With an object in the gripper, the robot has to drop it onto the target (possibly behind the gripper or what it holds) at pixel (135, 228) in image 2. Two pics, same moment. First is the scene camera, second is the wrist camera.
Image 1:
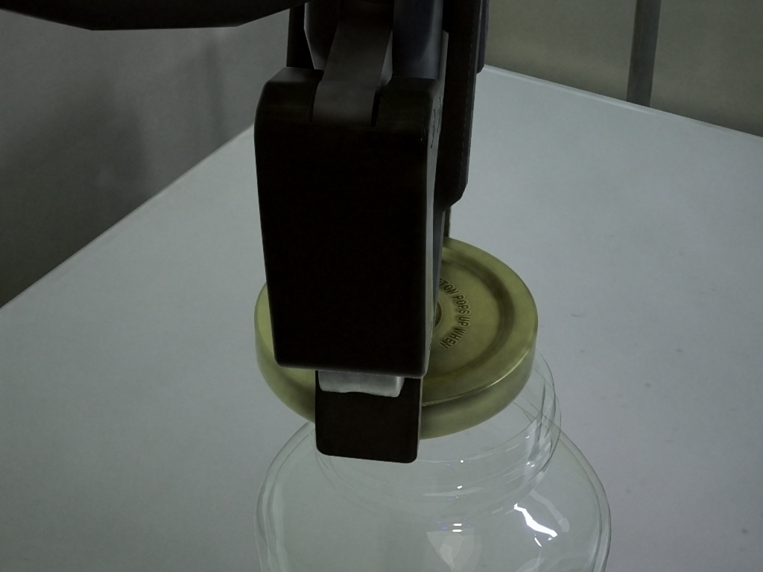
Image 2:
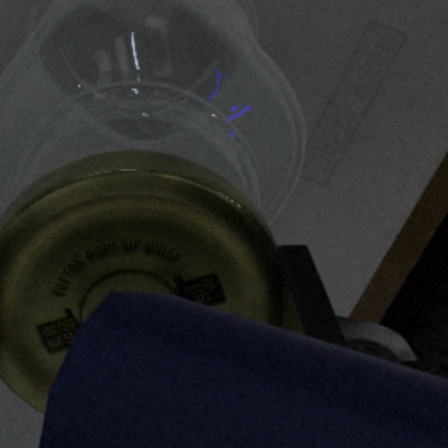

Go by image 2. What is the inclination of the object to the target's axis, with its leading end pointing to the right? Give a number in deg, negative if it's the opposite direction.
-1
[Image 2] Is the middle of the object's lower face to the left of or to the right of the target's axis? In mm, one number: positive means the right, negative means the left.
-0.5
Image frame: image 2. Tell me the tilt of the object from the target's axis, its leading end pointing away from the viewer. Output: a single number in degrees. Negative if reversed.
1
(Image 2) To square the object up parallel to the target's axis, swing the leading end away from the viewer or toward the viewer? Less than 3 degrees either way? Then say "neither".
neither
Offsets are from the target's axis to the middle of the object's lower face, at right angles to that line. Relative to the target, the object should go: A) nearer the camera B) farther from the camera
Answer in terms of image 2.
A
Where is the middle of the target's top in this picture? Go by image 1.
(434, 380)
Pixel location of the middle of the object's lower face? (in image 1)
(395, 345)
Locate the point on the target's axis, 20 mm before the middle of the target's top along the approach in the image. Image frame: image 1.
(435, 313)
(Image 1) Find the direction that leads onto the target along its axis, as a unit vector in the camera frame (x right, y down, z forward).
[0.01, 0.81, 0.59]
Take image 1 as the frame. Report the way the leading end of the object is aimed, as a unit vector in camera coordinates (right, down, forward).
[-0.01, 0.80, 0.61]
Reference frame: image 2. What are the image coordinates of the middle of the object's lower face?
(131, 286)
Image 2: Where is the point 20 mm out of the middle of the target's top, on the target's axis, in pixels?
(134, 277)
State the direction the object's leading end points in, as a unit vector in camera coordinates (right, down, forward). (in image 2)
[-0.03, -0.39, 0.92]
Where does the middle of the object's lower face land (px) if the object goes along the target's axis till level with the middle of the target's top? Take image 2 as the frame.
(132, 264)
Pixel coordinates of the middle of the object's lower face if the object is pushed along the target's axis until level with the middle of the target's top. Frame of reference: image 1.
(395, 374)
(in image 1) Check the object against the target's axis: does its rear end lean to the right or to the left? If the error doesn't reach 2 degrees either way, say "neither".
neither
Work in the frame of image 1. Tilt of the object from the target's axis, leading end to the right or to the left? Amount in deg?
1 degree left
